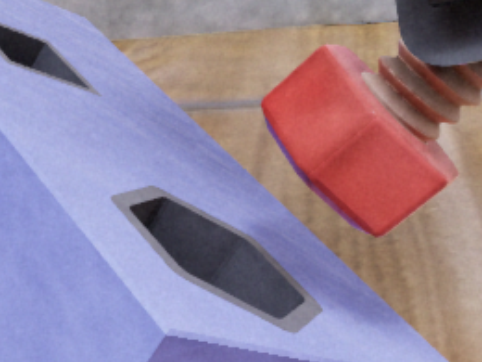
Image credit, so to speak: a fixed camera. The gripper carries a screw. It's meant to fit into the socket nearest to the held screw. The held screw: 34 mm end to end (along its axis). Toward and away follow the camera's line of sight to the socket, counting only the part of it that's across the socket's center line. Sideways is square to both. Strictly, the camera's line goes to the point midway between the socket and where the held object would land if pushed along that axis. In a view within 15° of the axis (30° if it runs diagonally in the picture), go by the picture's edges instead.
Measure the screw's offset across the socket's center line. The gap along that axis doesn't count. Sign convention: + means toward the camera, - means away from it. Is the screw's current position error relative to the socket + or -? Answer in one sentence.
The error is -.
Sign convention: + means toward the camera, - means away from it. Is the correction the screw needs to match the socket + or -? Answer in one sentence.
The correction is +.
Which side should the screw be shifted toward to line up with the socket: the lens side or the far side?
the lens side
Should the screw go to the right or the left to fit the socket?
It should go to the left.
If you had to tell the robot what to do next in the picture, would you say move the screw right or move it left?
I'd say move it left.
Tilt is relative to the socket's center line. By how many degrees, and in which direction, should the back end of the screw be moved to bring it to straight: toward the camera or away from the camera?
2.0°, away from the camera
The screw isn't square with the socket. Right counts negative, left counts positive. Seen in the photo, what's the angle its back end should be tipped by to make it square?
14.4°
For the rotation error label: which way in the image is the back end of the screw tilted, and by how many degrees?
Right, 14.4°
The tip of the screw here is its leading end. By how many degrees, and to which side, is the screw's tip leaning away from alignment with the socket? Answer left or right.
14.4 degrees, left
